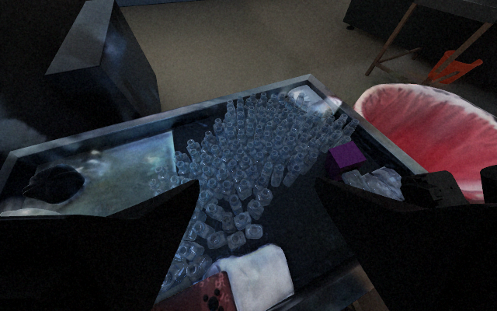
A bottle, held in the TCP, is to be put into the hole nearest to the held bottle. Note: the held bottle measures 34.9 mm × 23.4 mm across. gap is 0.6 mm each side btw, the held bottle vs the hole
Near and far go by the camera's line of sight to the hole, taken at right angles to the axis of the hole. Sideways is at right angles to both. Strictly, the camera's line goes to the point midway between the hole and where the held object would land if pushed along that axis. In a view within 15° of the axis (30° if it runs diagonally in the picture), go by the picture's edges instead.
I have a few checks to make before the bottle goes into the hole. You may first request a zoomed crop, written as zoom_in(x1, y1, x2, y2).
zoom_in(290, 140, 390, 240)
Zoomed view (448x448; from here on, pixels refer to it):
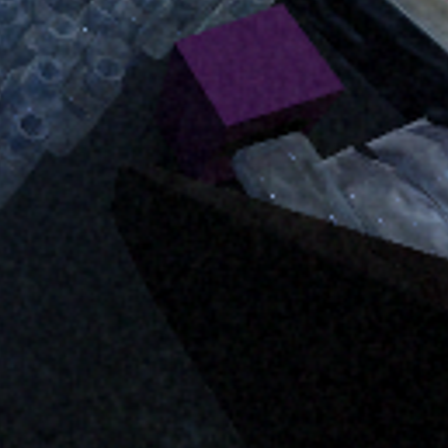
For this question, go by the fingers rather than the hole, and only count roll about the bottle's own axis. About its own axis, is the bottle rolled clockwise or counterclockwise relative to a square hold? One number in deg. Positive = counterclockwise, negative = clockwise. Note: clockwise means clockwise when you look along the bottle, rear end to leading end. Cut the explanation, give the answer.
25
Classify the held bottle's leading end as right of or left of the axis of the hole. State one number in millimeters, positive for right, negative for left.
-2
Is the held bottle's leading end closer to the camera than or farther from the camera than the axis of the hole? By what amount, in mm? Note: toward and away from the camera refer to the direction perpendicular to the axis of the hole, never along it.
Can't tell exactly from this view: somewhere between 21 mm closer and 8 mm farther. I'd look again from closer, or from another side.
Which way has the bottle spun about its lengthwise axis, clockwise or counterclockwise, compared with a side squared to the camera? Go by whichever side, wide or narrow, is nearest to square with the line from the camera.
clockwise
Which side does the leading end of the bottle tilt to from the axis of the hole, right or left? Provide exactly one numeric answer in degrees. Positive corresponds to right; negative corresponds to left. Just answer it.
0
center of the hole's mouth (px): x=264, y=137
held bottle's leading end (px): x=264, y=146
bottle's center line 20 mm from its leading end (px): x=286, y=181
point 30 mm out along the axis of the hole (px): x=297, y=190
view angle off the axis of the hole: 76°
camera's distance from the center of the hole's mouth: 42.1 cm
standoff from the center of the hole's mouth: 4 mm
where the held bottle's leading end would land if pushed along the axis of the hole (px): x=260, y=140
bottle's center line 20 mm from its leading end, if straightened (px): x=286, y=181
